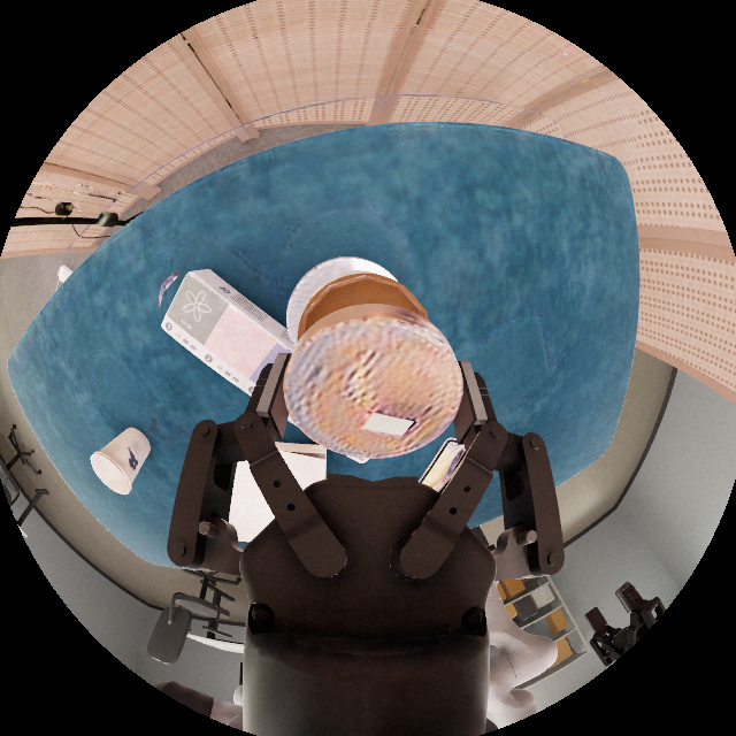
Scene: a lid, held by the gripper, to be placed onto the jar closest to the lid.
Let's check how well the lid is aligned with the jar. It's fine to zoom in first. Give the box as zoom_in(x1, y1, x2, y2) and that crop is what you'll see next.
zoom_in(200, 200, 500, 500)
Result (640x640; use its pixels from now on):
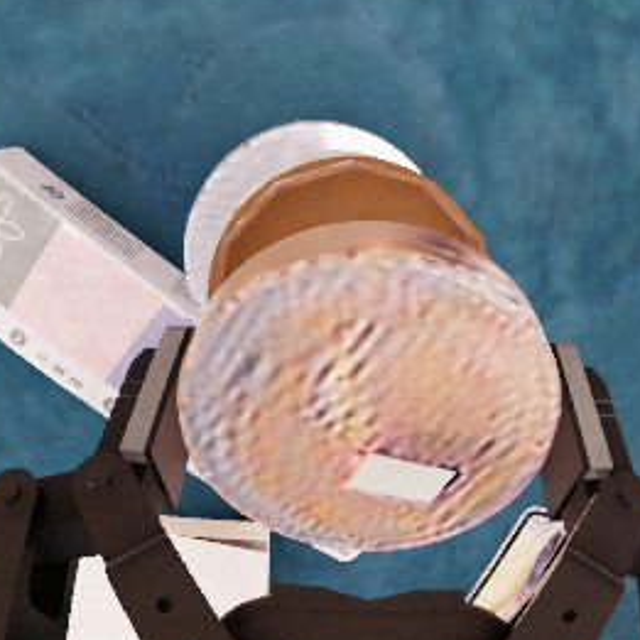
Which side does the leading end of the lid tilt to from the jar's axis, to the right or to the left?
right
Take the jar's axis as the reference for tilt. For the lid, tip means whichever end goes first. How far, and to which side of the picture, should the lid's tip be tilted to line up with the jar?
11° to the left
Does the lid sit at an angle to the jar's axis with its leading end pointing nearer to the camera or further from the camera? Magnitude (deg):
8° nearer
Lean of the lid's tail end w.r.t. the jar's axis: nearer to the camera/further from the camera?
further
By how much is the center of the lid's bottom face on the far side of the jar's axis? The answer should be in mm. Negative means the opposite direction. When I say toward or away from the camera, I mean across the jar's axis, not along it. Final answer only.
11.9
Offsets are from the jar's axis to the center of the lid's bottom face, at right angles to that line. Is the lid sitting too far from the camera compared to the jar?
Yes
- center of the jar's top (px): [356, 313]
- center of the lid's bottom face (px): [368, 392]
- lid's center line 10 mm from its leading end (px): [369, 419]
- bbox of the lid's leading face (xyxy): [191, 219, 545, 510]
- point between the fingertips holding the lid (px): [370, 345]
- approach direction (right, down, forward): [-0.13, -0.38, 0.91]
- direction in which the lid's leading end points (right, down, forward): [0.01, -0.56, 0.83]
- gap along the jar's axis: 20.7 mm
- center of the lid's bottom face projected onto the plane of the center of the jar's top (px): [357, 357]
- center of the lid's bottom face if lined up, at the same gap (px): [368, 341]
